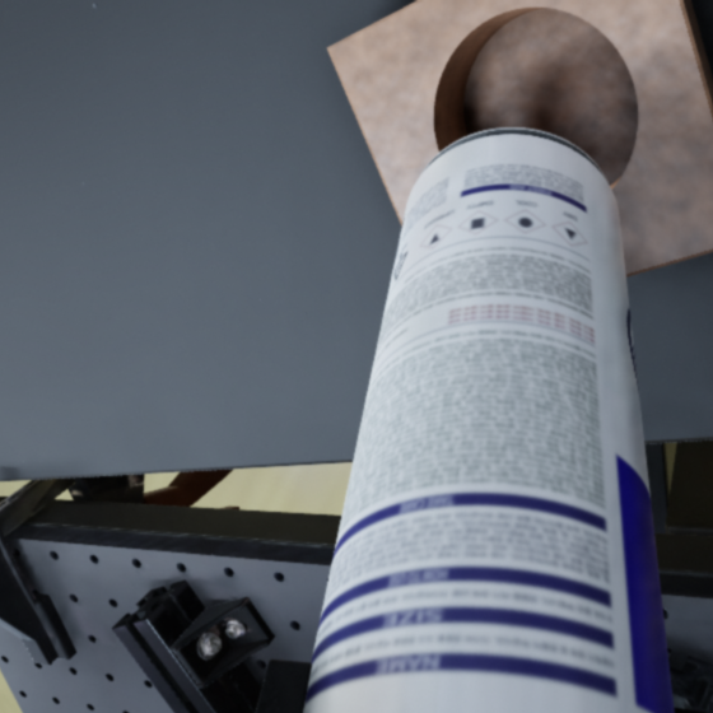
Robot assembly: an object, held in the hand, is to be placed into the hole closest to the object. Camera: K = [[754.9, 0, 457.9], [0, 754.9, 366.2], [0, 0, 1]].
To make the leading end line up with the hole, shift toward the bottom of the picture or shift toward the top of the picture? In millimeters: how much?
Up, 24 mm

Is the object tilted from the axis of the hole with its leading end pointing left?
Yes

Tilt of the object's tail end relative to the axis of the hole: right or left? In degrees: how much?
Right, 13°

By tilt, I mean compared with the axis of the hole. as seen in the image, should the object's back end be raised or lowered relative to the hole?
it should be raised.

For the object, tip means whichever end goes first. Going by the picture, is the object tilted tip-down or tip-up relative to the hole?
tip-up

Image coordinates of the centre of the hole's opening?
(531, 122)

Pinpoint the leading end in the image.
(511, 218)

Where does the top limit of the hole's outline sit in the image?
(536, 7)

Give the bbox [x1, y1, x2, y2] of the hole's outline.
[434, 8, 638, 225]

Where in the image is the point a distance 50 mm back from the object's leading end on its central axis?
(505, 342)

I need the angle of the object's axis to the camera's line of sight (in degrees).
36°

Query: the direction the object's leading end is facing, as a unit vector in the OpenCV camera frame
[0.08, -0.74, 0.67]

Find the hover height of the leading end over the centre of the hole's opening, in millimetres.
17 mm

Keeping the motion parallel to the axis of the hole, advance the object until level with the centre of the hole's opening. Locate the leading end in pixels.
(526, 204)
